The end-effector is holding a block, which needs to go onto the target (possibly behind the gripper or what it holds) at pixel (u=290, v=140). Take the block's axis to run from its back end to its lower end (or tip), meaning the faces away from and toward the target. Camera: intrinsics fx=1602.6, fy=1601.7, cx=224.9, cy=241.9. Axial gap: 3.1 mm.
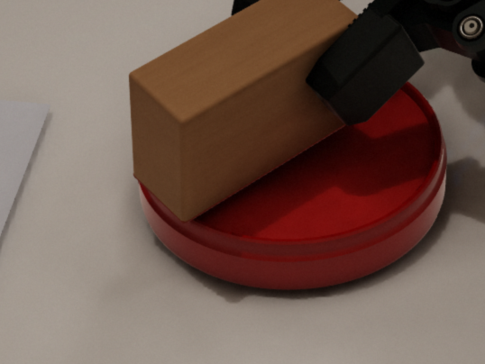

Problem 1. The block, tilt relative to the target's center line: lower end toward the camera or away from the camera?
Away

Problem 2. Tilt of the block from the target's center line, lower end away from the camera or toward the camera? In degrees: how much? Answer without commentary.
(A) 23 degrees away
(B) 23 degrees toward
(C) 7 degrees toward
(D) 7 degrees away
D

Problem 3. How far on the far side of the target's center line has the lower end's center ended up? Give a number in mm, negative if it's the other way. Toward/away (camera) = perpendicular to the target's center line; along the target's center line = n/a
-6

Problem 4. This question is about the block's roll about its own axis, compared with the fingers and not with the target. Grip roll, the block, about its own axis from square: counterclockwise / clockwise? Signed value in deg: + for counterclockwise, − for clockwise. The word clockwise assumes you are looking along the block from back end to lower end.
1
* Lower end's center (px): [243, 149]
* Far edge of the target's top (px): [284, 48]
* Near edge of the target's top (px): [296, 245]
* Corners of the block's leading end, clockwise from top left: [131, 176], [299, 77], [352, 122], [183, 226]
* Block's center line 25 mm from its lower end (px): [246, 61]
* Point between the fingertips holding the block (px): [281, 77]
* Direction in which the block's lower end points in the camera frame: [-0.01, 0.63, 0.78]
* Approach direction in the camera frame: [0.05, 0.72, 0.69]
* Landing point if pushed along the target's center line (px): [244, 160]
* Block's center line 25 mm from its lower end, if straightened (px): [238, 50]
